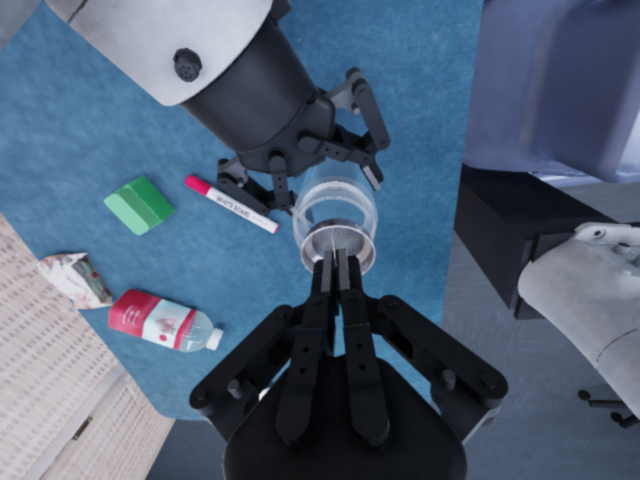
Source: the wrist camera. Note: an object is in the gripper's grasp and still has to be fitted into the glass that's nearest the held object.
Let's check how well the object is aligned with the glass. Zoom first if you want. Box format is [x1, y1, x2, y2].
[280, 170, 420, 310]
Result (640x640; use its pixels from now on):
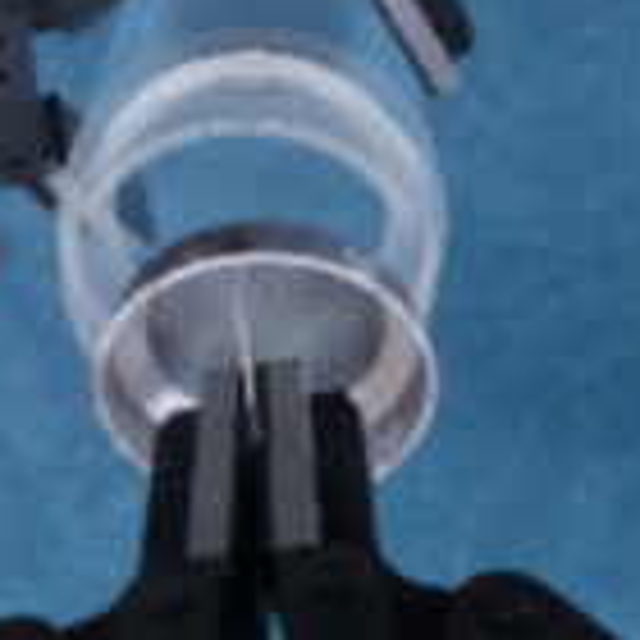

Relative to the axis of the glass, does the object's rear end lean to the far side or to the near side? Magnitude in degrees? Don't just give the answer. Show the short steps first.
If it were straight, the object would be seen about 32° from end-on
It's seen about 39° from end-on
Its rear end leans 39 - 32 = 7° to the far side, so its leading end points to the near side
So: Far side, 7°

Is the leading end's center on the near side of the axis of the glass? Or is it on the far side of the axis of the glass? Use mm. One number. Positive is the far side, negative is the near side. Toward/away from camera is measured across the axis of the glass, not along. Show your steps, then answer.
Leading end at (264,331), glass at (245,291)
Gap along the axis ≈ 12.4 mm
Pushed straight in, it lands at (265,291)
Its miss has a component of 0.4 px to the near side
Scale that way ≈ 5.24 px/mm
Offset = 0.4 / 5.24 = 0.1 mm
So: -0.1
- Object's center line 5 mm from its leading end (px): (263,351)
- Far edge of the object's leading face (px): (257,428)
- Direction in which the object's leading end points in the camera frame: [0.06, -0.63, 0.78]
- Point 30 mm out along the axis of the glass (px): (238,393)
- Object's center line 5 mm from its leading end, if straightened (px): (263,348)
